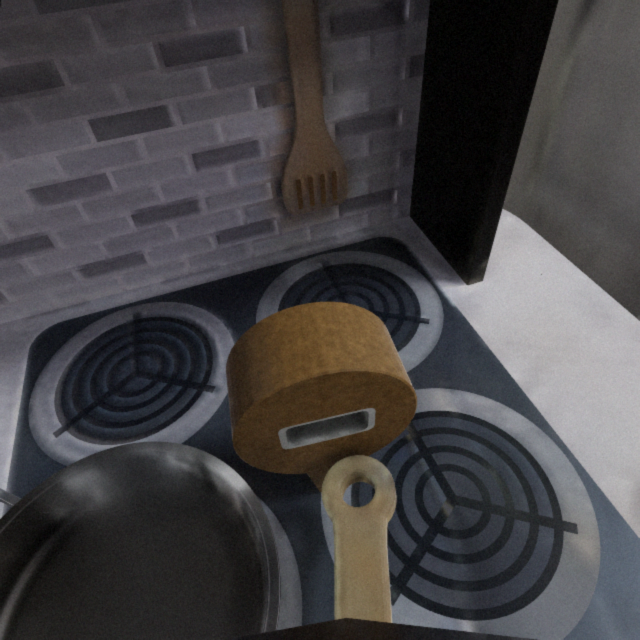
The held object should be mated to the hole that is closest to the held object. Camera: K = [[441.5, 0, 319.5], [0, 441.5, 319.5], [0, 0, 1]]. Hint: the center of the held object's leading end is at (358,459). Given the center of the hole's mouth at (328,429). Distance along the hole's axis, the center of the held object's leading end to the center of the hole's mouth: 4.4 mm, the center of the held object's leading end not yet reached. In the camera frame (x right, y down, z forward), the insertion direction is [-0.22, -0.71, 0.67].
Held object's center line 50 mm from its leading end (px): (362,606)
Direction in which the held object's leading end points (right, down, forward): [0.03, -0.72, 0.69]
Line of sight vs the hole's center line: 61°
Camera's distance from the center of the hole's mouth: 16.7 cm
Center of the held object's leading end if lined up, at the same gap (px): (330,439)
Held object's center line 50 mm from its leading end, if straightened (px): (401,602)
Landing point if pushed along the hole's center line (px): (355,449)
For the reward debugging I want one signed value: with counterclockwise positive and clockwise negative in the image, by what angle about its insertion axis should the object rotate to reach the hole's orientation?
-7°
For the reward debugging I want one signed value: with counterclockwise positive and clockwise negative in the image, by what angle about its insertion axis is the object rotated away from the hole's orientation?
7°
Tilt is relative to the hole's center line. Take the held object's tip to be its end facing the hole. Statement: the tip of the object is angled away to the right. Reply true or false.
true
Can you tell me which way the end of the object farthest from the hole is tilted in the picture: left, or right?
Left
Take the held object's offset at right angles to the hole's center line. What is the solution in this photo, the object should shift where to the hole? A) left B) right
A
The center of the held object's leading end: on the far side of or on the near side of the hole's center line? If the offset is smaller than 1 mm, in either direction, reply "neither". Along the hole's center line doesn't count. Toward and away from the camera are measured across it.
Far side
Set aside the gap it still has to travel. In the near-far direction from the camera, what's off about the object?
It's too far from the camera.
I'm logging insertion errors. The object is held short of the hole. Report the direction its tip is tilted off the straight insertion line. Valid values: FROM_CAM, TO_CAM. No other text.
FROM_CAM
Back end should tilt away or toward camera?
away
